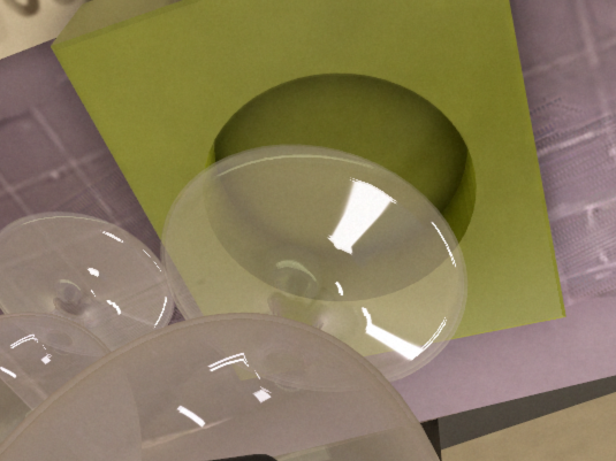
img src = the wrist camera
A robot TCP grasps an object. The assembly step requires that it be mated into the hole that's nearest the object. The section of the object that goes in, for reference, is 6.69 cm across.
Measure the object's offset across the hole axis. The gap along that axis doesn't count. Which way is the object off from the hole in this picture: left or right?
left

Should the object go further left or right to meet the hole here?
right

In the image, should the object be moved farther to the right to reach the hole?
Yes

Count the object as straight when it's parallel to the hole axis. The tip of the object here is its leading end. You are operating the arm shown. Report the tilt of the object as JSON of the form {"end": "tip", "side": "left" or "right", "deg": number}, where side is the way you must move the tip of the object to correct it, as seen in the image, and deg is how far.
{"end": "tip", "side": "left", "deg": 8}

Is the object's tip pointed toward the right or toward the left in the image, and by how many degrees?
Toward the right, 8°

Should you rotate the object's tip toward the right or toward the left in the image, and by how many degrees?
Toward the left, 8°

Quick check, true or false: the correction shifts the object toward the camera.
False
